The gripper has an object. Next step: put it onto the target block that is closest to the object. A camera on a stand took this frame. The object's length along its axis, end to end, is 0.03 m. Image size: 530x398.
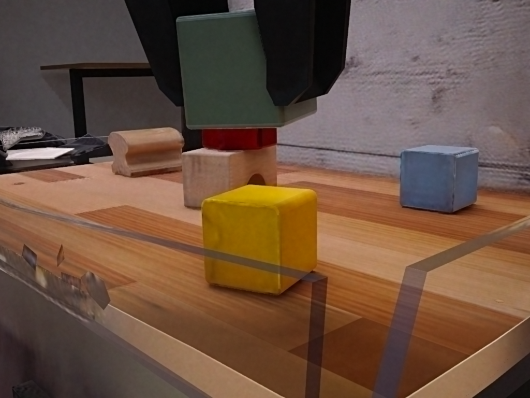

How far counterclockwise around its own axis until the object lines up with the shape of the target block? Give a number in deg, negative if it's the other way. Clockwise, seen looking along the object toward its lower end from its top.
-5.1
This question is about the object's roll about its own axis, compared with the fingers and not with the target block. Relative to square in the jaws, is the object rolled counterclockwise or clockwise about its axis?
Counterclockwise
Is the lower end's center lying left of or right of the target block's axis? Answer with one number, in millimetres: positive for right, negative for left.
-1.3
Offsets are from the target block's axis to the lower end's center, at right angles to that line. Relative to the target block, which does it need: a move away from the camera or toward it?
away
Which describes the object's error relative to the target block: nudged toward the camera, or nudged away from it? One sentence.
It's nudged toward the camera.
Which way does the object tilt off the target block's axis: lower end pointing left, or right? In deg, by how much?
Right, 2.3°
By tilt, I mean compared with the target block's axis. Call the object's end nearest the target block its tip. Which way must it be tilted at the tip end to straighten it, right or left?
left
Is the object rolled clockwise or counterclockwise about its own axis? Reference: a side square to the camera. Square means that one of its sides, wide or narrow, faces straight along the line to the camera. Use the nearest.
Clockwise
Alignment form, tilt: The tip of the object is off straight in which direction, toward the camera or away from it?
The tip is off straight by 3.3° away from the camera.
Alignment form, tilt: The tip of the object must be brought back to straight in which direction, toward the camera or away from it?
The tip must be brought back 3.3° toward the camera.
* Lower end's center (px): (254, 122)
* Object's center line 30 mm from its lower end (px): (247, 14)
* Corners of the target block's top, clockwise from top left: (200, 198), (246, 183), (316, 188), (277, 206)
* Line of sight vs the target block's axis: 78.8°
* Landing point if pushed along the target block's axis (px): (256, 207)
